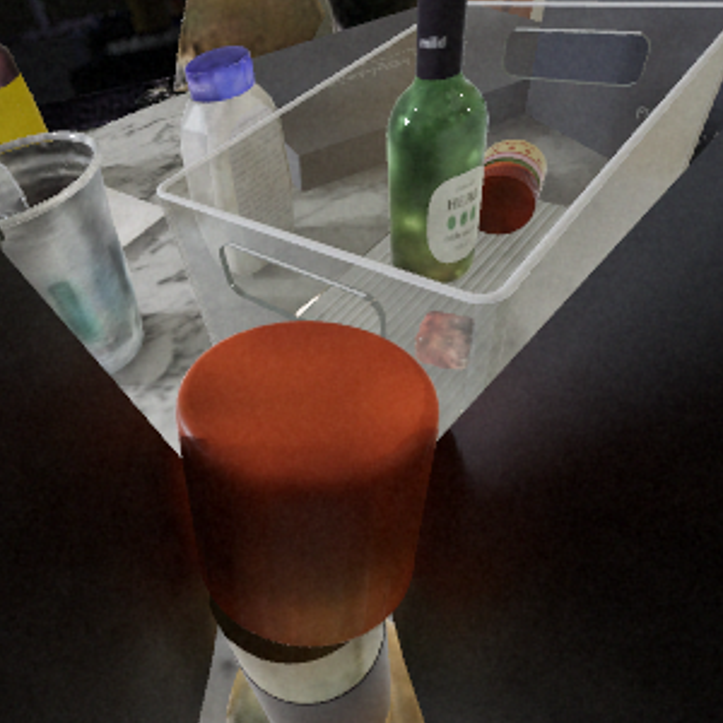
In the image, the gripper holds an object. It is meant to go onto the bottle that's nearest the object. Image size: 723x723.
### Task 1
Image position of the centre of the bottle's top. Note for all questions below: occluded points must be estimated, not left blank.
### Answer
(290, 567)
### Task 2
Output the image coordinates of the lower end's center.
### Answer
(303, 540)
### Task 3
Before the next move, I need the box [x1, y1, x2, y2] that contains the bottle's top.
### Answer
[205, 489, 380, 664]
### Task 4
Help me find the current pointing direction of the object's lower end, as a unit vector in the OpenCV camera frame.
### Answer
[0.05, 0.83, 0.56]
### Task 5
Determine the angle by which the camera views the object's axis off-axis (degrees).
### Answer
36.8°
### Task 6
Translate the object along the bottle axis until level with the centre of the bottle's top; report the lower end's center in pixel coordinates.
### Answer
(309, 560)
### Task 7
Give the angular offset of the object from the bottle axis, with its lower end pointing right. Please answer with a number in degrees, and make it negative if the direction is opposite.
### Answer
-9.8
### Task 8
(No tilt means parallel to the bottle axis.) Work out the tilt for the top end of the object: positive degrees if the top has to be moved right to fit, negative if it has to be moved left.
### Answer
-9.8°
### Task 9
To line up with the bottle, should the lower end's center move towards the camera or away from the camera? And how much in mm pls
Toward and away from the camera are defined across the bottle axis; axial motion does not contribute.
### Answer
0 mm
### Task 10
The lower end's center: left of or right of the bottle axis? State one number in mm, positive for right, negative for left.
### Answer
2
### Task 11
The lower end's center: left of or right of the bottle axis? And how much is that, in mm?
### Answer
right, 2 mm
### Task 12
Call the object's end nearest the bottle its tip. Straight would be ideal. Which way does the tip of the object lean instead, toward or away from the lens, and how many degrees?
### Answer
Toward the lens, 7.9°
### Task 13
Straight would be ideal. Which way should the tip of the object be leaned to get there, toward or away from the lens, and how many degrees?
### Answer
Away from the lens, 7.9°
